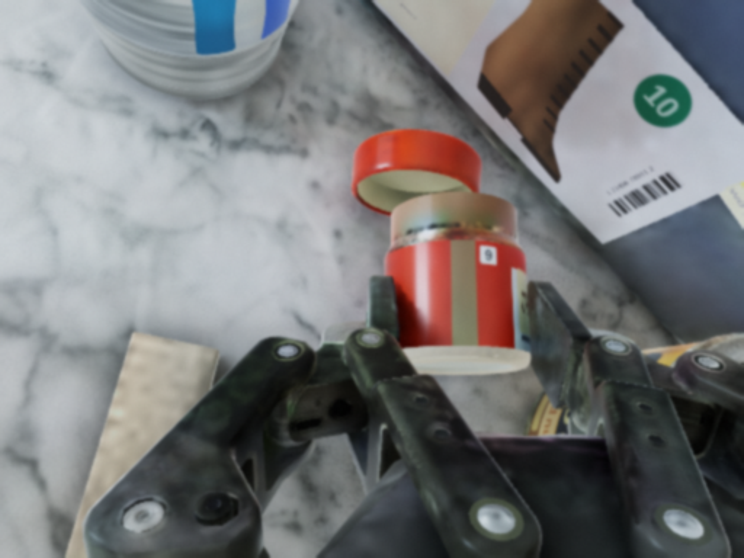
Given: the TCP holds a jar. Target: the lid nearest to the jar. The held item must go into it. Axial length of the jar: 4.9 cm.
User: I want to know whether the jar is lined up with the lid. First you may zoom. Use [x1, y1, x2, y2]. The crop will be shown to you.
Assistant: [320, 30, 690, 400]
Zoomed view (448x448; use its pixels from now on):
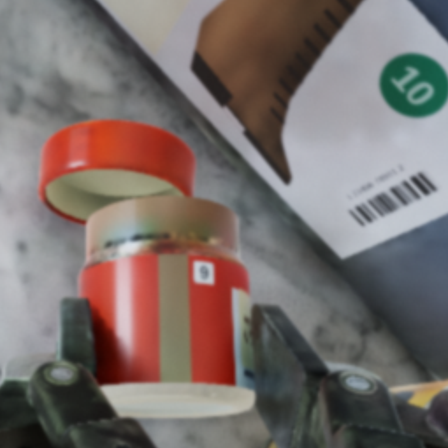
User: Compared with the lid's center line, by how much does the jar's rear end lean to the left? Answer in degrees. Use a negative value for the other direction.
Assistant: -4
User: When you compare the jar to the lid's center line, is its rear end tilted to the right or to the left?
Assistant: right
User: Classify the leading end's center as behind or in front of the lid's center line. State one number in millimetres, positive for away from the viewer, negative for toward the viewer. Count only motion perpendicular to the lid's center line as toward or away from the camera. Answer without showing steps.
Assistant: -5
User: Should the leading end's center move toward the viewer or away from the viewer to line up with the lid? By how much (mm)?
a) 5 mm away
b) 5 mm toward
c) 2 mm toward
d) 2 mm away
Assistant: a
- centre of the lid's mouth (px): (114, 202)
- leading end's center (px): (161, 225)
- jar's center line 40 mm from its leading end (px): (163, 374)
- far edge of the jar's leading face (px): (156, 250)
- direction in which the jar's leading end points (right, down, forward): [0.02, -0.97, 0.25]
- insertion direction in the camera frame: [0.09, -0.96, 0.26]
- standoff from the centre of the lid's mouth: 8 mm
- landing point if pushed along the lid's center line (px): (162, 197)
